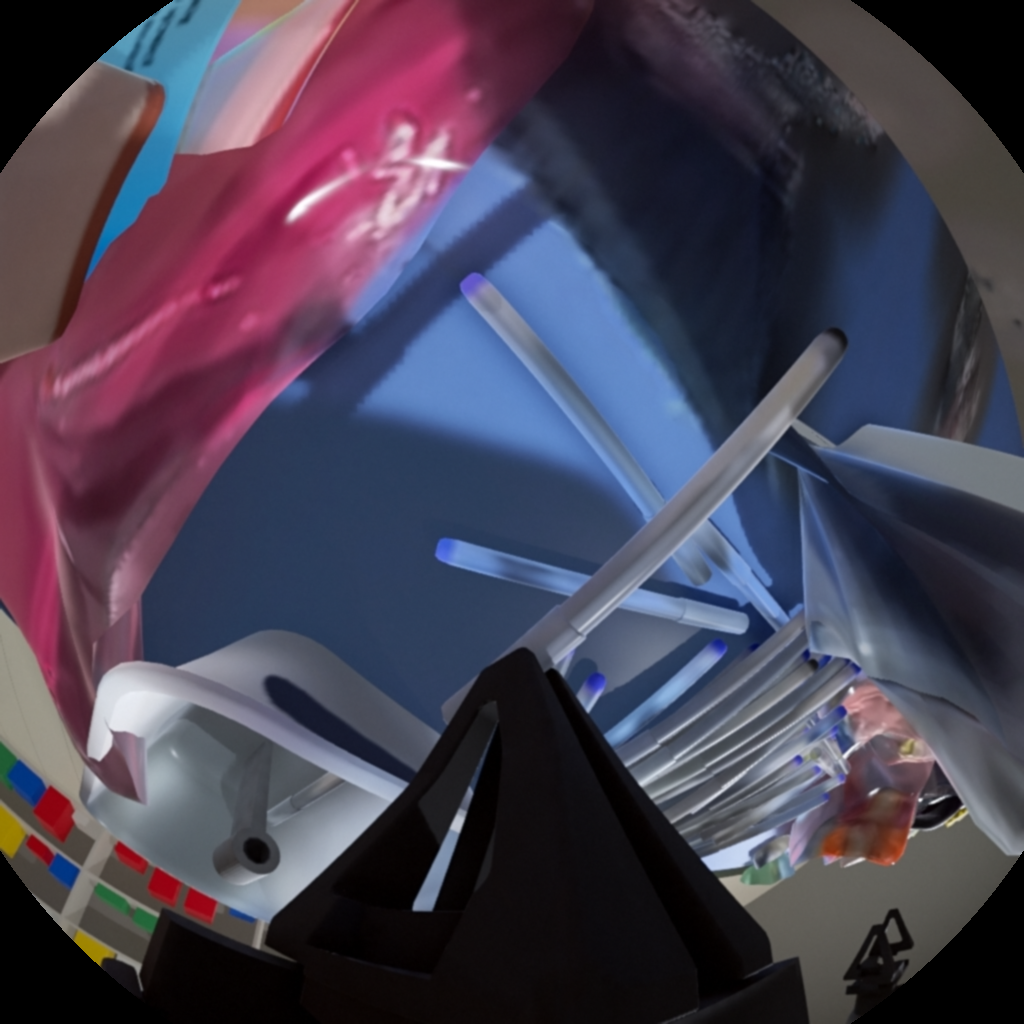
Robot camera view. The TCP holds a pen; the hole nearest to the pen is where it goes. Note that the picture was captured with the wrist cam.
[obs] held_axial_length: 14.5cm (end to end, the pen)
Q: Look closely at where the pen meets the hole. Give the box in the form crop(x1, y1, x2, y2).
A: crop(120, 520, 600, 1000)
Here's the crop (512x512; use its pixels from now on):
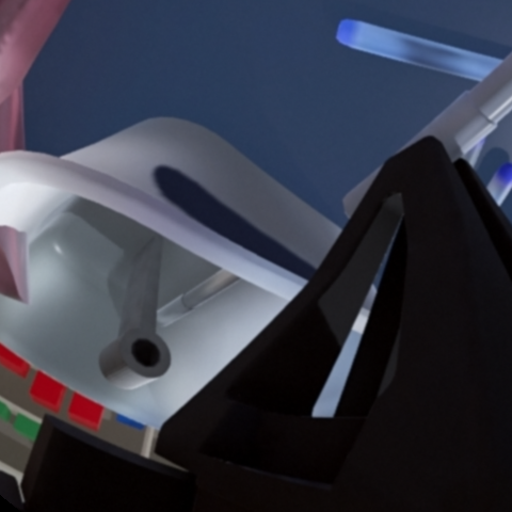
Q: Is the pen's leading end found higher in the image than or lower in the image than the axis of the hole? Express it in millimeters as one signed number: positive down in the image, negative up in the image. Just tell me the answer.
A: -4.5
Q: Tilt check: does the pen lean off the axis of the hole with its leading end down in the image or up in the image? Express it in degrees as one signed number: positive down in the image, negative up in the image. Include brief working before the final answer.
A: Leading end at (354, 213)
30 mm back along its center line: (442, 142)
If it were straight, that would be at (442, 143)
The difference has a component of 0.4 px up in the image
At about 2.26 px/mm, that's 0.4 / 2.26 = 0.2 mm
Its rear end leans asin(0.2 / 30) = 0° that way
Final answer: 0
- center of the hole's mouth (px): (146, 352)
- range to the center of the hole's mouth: 21.4 cm
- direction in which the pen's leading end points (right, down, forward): [-0.70, 0.70, 0.14]
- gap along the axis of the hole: 129.1 mm
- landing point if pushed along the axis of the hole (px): (154, 348)
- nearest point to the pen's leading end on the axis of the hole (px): (345, 220)
